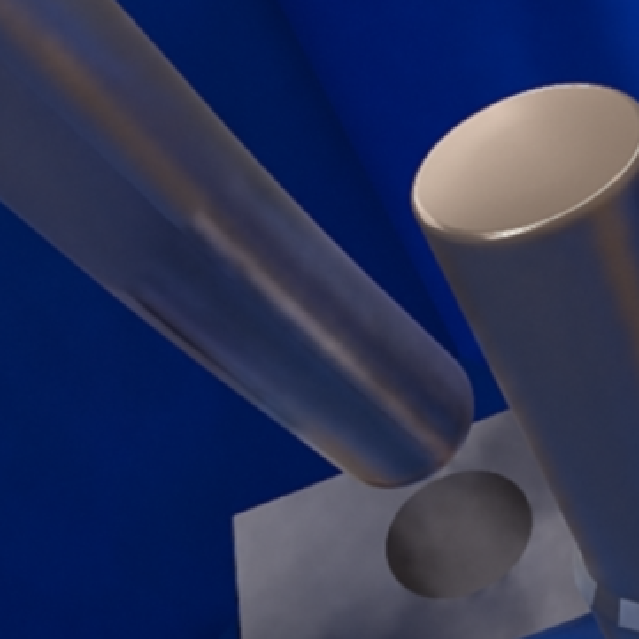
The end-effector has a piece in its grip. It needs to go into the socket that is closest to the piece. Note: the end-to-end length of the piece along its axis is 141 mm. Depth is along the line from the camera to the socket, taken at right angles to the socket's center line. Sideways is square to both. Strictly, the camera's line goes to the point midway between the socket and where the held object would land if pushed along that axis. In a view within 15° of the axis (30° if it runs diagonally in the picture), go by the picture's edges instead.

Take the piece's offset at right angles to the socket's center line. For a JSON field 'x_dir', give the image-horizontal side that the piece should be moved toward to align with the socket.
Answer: left

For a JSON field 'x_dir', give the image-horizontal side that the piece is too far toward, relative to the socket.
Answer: right

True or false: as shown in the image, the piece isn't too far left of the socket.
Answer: True

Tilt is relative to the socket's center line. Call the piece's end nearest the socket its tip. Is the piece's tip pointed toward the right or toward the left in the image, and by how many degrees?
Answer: Toward the right, 11°

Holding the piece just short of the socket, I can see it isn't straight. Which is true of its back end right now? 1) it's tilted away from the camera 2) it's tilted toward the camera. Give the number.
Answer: 2

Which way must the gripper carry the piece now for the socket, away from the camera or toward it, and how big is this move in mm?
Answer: Away from the camera, 1.7 mm.

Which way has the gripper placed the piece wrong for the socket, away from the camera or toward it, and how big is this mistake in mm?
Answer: Toward the camera, 1.7 mm.
